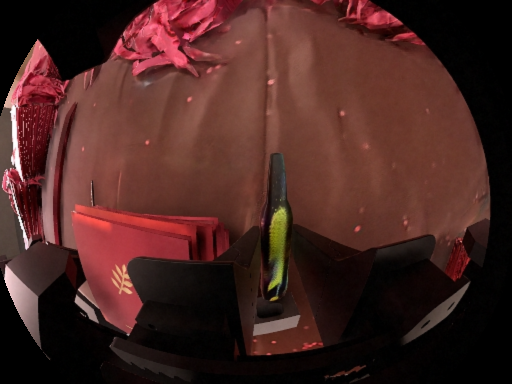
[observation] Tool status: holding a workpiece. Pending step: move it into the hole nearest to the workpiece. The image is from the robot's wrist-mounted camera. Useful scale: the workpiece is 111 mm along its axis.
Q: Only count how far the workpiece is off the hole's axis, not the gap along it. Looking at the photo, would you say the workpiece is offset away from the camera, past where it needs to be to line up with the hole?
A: Yes
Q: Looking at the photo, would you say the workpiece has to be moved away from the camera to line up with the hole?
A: No
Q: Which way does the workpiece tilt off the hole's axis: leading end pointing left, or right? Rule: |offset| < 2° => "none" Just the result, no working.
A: none
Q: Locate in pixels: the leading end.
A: [273, 298]
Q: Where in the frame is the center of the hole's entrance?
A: [269, 310]
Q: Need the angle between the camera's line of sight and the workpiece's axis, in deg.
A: 34.4
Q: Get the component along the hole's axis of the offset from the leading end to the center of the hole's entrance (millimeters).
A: 1.0
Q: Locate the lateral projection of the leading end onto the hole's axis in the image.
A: [270, 310]
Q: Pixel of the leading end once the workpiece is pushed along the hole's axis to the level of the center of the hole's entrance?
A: [273, 299]
